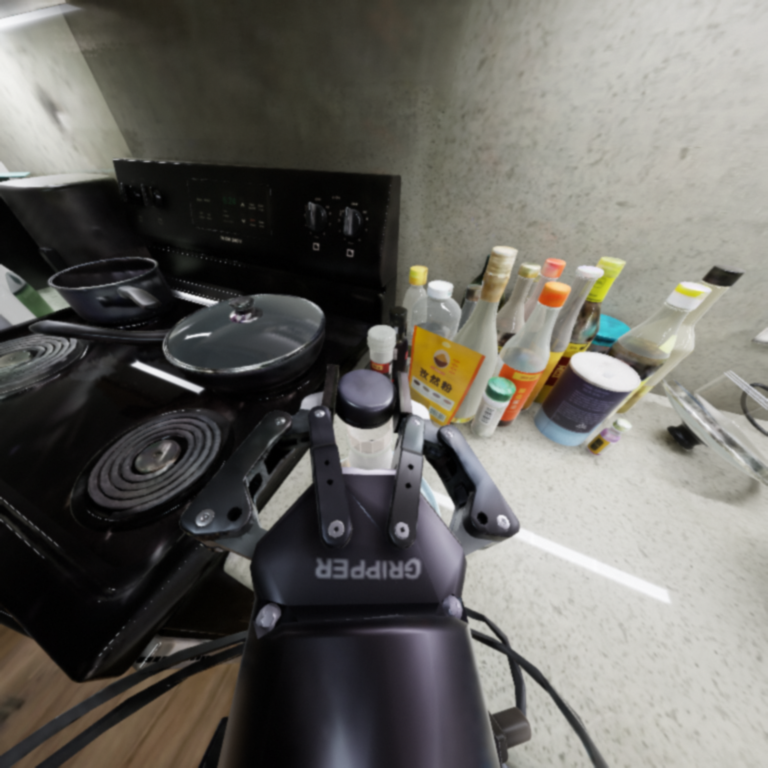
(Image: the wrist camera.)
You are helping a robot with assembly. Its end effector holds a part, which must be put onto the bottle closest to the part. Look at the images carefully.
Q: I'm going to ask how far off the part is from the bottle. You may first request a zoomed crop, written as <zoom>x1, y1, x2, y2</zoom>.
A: <zoom>320, 380, 420, 480</zoom>
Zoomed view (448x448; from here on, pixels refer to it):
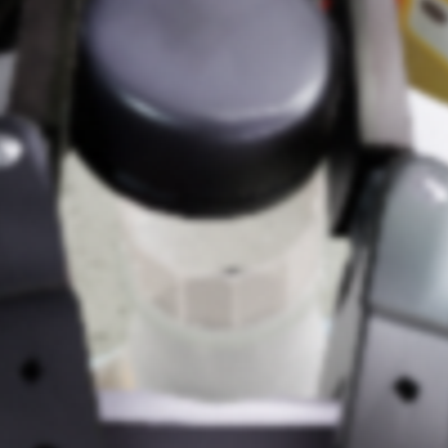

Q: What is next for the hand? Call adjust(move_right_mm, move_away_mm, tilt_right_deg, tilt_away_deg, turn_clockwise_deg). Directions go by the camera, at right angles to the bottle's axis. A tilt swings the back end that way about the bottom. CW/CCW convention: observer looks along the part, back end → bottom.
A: adjust(3.5, 3.5, -9, -1, 0)
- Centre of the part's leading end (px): (198,115)
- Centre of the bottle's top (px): (222,192)
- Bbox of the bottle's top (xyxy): [118, 116, 324, 279]
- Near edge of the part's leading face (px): (201,223)
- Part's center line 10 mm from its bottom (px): (207,69)
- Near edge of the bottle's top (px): (226,281)
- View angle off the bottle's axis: 38°
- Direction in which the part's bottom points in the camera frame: [-0.18, 0.73, 0.65]
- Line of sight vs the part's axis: 43°
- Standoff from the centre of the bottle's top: 24 mm
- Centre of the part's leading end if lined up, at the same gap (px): (220,97)
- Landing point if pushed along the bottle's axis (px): (202,210)
